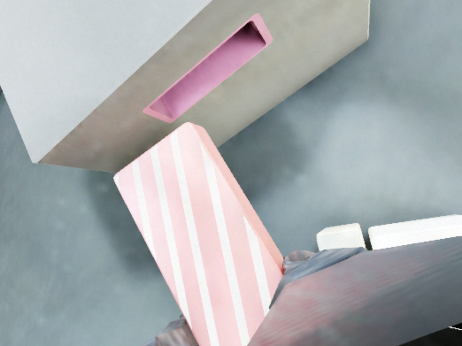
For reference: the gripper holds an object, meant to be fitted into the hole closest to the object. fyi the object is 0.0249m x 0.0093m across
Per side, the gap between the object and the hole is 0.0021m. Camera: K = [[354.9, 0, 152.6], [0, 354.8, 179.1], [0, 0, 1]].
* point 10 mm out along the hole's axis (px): [229, 108]
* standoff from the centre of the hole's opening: 7.6 mm
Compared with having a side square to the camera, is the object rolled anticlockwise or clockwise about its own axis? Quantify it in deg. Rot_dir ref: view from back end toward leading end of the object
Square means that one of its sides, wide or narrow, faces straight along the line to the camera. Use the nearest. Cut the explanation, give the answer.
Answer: 21 degrees anticlockwise
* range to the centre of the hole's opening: 8.9 cm
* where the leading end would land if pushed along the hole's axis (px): [142, 126]
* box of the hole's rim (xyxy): [147, 19, 266, 119]
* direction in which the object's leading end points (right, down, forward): [-0.47, -0.85, 0.23]
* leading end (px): [156, 150]
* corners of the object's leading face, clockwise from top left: [110, 176], [188, 118], [202, 124], [129, 176]
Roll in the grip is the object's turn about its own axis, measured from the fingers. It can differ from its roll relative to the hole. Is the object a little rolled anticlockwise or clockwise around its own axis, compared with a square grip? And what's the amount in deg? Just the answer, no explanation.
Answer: 1 degree clockwise
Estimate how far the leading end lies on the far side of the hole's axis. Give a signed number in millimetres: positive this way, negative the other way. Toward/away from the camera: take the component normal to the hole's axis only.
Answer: 4.2
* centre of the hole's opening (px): [207, 76]
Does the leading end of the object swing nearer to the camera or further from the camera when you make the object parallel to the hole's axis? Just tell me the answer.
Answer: further
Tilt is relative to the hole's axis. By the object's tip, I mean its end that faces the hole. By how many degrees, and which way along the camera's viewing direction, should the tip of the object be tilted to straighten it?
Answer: 5° away from the camera
